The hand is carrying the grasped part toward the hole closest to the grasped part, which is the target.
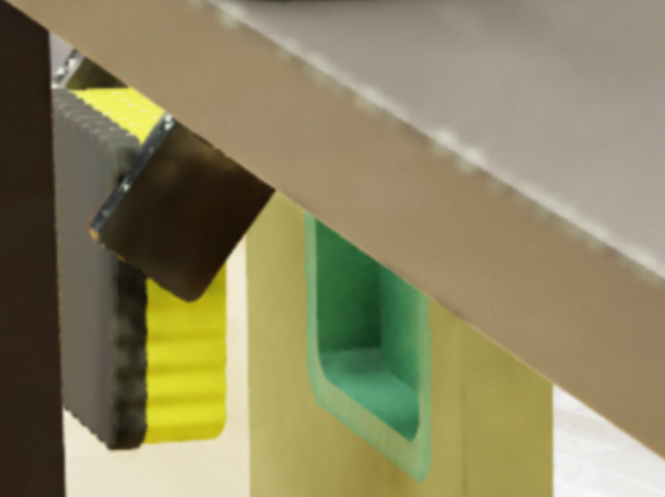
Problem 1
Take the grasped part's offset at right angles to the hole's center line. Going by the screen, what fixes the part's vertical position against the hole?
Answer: Bring it lower
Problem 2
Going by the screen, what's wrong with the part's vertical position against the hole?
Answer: It's high
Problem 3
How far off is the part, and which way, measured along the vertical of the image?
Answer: 2 mm toward the top
